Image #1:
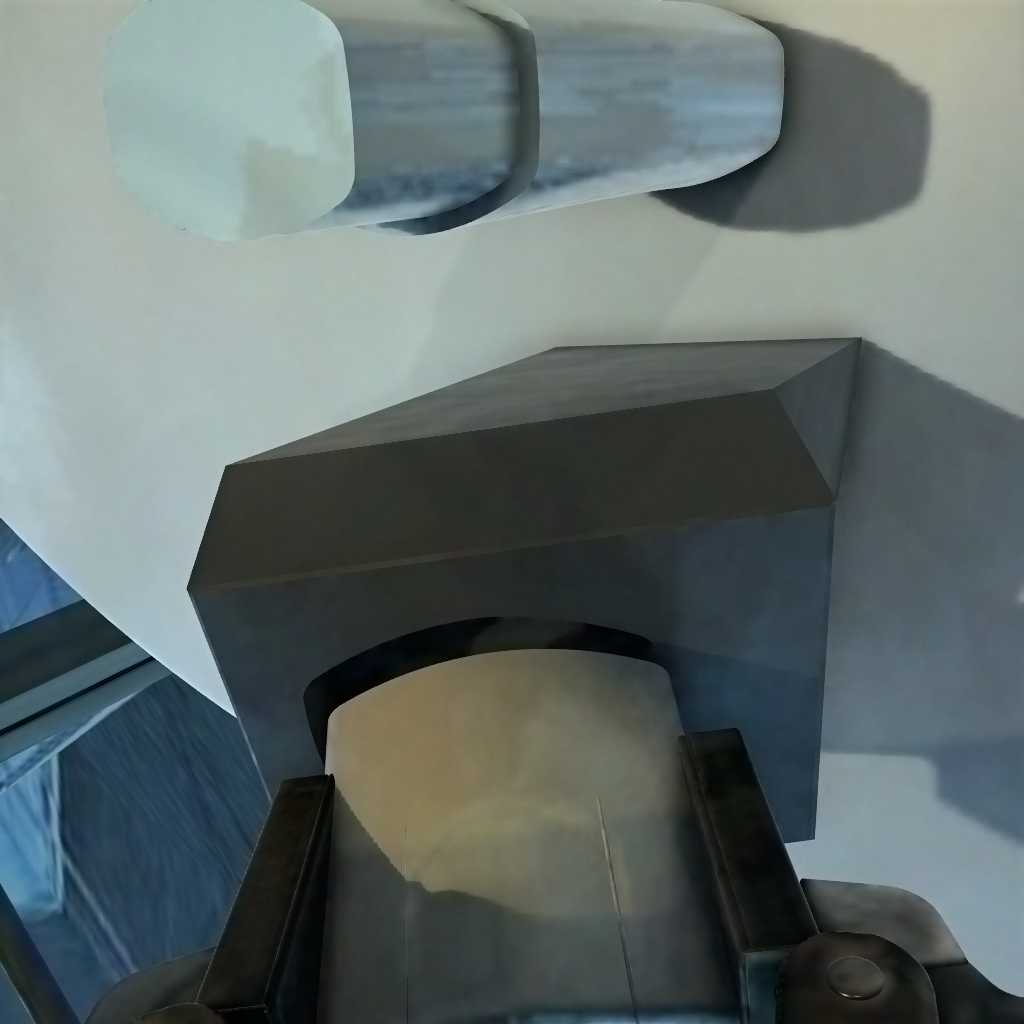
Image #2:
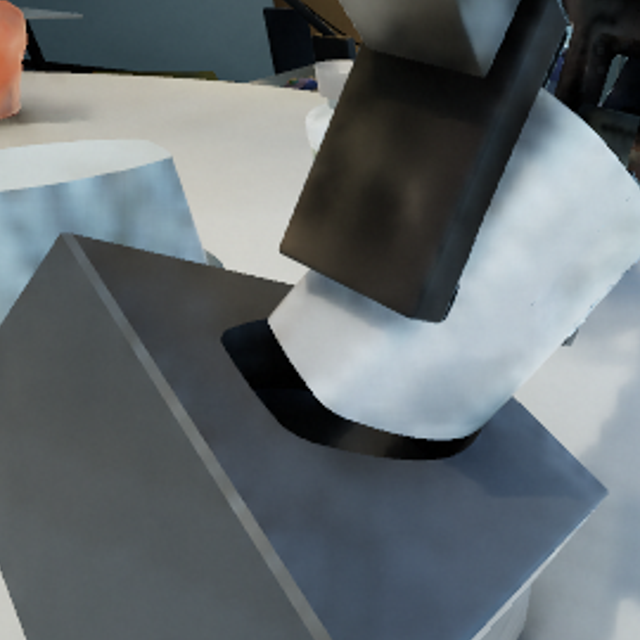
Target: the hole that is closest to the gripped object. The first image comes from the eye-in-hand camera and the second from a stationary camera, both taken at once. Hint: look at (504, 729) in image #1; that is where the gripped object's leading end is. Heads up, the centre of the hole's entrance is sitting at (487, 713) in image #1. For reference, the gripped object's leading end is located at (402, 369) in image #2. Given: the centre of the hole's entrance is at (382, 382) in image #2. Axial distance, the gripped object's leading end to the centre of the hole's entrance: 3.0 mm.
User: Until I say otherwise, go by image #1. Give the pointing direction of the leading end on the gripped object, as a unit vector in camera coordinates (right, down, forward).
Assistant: [-0.07, -0.63, 0.78]

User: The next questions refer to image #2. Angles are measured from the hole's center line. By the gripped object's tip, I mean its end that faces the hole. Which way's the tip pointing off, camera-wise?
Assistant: Away from the camera.

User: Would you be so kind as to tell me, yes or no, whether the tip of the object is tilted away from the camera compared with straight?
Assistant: Yes

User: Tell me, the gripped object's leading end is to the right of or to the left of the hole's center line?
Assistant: right

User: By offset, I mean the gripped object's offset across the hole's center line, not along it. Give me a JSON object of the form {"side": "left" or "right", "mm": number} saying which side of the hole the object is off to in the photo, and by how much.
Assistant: {"side": "right", "mm": 1.2}

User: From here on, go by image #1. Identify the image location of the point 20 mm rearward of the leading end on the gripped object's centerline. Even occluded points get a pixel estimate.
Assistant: (514, 863)

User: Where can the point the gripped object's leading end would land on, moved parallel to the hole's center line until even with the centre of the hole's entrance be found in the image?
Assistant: (502, 712)

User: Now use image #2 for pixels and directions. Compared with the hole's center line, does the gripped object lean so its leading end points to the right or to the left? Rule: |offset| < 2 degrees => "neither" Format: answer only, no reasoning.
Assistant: left

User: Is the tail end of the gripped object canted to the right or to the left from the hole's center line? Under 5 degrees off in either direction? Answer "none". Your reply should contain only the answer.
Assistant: none

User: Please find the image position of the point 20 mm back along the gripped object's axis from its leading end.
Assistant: (481, 281)

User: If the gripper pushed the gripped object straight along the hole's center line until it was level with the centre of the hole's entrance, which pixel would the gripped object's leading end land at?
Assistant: (391, 383)

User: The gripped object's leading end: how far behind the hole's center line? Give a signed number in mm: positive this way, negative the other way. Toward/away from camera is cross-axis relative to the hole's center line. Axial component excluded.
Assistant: 1.7

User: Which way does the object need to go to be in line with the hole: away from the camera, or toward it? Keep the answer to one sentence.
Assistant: It needs to go toward the camera.

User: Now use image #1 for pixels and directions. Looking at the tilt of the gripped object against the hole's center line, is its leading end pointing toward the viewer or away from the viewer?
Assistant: toward
